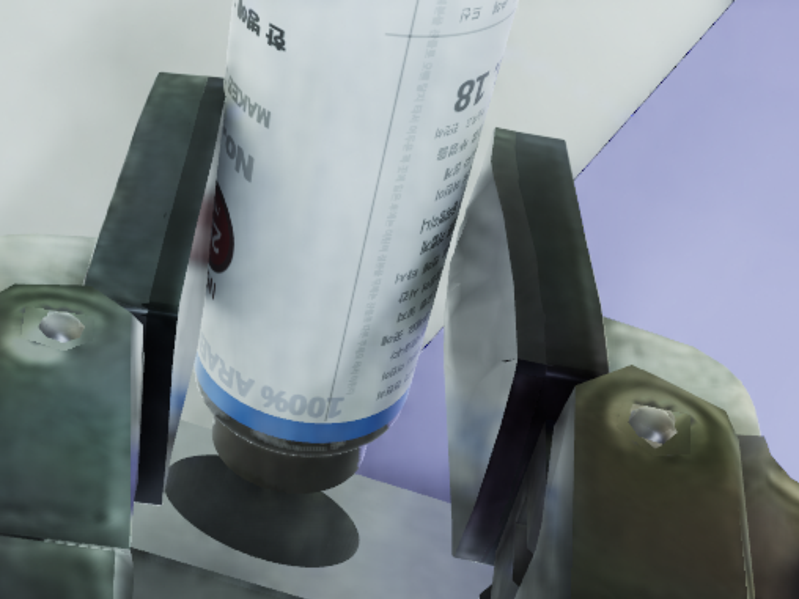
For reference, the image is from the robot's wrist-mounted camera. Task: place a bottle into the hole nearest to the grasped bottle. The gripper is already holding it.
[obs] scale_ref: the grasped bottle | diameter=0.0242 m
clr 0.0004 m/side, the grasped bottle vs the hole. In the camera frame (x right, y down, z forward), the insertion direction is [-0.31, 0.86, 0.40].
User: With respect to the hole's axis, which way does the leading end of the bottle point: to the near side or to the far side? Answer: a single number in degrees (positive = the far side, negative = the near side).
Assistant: 21

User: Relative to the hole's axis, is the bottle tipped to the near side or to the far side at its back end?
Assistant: near side

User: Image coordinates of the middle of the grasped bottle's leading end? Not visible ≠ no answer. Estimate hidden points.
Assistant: (288, 437)

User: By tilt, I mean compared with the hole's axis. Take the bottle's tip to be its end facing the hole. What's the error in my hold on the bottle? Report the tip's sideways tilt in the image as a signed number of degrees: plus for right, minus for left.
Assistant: 7°

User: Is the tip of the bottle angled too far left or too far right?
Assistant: Too far right

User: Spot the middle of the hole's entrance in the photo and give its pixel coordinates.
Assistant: (262, 507)

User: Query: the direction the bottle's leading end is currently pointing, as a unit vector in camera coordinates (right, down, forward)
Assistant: [-0.11, 0.71, 0.70]

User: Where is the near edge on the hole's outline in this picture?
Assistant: (244, 553)

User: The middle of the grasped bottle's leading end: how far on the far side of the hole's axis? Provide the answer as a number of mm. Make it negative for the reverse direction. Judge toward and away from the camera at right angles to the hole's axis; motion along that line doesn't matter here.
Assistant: 0.0

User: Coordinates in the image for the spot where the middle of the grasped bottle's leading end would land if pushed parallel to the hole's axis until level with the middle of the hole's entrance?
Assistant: (261, 507)

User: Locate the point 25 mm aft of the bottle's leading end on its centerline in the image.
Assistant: (322, 263)

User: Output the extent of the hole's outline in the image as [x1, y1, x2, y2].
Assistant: [163, 454, 358, 567]
